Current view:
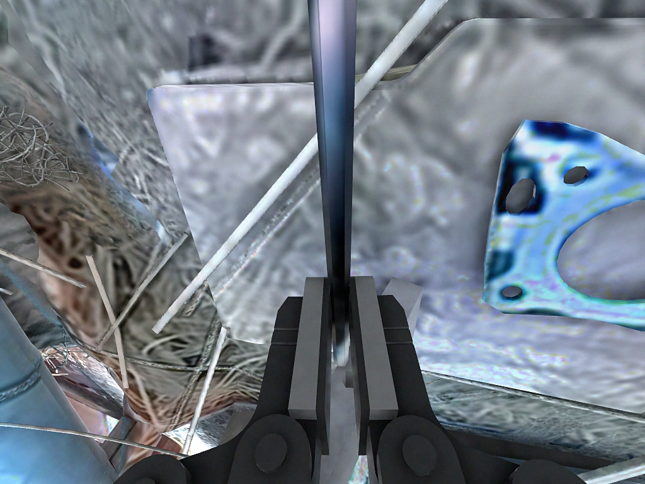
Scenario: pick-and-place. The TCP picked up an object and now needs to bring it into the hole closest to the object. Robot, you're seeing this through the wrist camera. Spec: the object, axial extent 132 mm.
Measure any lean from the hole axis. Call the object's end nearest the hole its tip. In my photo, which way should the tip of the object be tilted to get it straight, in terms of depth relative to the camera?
Toward the camera
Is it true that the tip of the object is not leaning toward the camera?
Yes
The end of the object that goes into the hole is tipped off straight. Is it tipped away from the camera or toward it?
away
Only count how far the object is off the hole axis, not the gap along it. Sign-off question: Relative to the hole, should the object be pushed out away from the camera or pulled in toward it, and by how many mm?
In toward the camera, 7 mm
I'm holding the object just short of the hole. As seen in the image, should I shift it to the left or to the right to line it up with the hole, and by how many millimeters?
To the right, 4 mm
